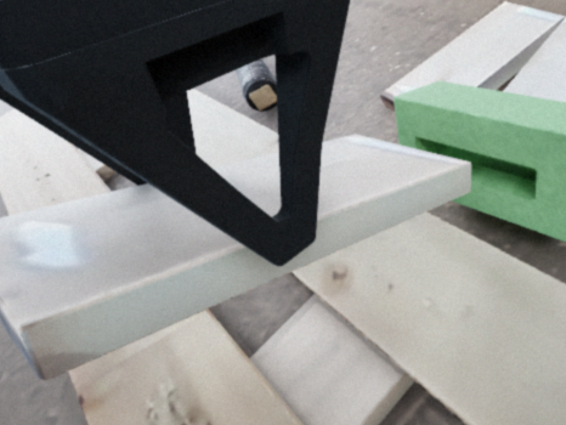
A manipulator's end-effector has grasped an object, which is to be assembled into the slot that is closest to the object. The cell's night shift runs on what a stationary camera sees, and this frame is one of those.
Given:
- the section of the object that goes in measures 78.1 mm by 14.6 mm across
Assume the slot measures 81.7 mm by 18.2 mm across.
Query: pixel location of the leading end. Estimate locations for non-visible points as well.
(410, 160)
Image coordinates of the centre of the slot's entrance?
(470, 166)
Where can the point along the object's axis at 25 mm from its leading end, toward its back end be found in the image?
(371, 172)
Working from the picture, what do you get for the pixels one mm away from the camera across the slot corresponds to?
1.3
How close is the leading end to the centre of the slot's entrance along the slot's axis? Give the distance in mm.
32.0 mm
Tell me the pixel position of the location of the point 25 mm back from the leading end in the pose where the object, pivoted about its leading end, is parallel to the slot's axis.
(372, 179)
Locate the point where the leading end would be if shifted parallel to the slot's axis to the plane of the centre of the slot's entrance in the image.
(451, 139)
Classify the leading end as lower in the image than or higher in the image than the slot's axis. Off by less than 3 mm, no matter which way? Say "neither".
higher
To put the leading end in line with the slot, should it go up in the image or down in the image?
down
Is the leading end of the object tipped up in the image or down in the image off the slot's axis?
down
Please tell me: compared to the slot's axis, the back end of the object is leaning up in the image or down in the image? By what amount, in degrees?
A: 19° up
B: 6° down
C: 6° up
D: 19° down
C
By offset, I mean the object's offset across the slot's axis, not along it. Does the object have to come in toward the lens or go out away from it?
in
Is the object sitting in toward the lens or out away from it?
out
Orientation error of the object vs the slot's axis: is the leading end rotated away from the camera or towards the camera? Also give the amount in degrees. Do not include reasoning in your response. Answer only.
5° away
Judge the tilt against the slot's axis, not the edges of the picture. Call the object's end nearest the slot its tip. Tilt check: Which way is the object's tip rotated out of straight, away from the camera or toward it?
The tip is rotated 5° away from the camera.
